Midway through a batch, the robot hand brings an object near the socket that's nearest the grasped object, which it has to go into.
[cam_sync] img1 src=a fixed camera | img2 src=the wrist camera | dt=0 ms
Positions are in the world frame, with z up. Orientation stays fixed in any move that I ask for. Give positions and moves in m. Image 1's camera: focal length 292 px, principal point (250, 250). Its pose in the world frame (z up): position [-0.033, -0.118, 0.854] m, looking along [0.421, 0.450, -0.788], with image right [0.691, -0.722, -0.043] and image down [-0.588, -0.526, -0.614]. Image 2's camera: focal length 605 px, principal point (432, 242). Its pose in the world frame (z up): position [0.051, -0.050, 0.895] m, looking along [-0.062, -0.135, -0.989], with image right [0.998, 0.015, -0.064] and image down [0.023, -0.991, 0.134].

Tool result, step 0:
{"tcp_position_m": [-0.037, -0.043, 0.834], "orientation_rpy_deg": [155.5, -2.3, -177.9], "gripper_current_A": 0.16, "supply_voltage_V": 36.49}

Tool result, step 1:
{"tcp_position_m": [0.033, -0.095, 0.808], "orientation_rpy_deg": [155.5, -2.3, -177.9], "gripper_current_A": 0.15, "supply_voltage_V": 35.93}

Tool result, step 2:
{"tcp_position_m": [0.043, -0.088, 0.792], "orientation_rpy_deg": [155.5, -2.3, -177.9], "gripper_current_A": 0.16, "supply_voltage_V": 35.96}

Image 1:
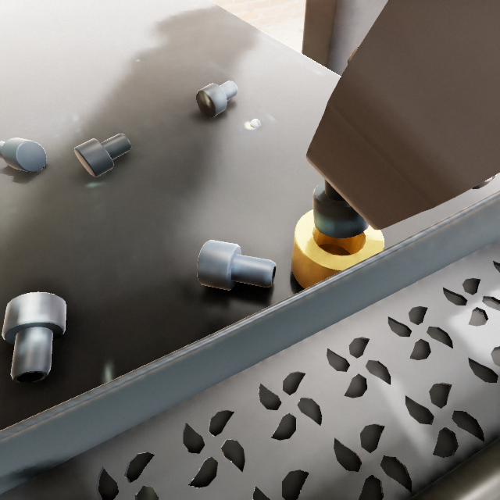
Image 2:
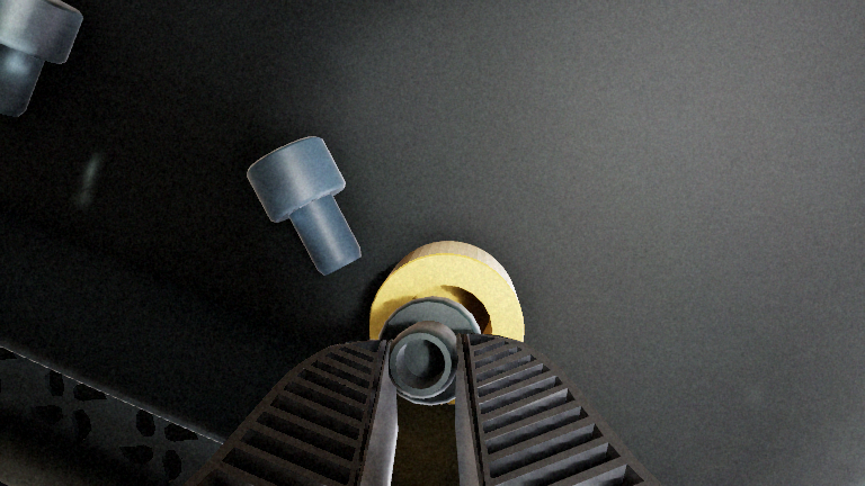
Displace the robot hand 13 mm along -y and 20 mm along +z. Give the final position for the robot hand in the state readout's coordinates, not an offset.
[0.043, -0.101, 0.812]
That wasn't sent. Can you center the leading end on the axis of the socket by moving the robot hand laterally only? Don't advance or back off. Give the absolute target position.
[0.045, -0.088, 0.792]
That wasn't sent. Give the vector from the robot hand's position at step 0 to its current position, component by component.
[0.080, -0.045, -0.042]
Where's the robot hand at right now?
[0.043, -0.088, 0.792]
